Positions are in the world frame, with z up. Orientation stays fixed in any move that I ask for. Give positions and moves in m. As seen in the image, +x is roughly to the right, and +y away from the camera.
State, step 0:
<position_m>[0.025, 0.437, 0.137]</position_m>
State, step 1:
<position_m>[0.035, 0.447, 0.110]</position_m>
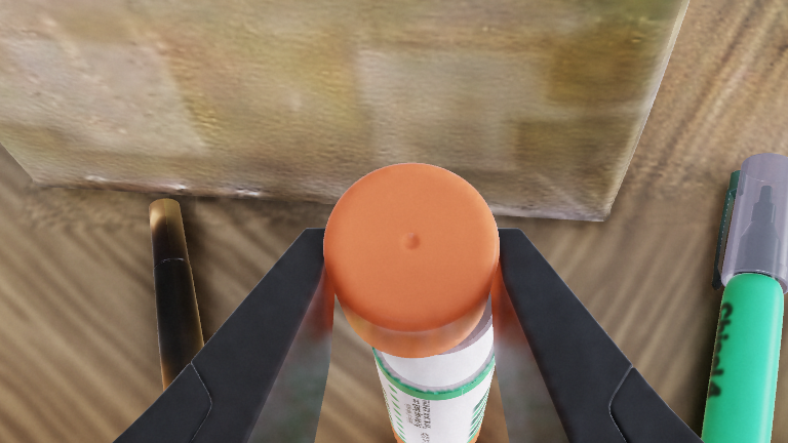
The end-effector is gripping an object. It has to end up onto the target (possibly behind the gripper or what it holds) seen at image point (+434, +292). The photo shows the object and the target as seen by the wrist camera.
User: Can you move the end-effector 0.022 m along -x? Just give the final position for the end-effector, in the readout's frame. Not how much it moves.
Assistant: [0.013, 0.447, 0.110]
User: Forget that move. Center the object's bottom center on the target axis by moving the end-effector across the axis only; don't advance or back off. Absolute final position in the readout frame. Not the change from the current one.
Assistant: [0.039, 0.447, 0.110]
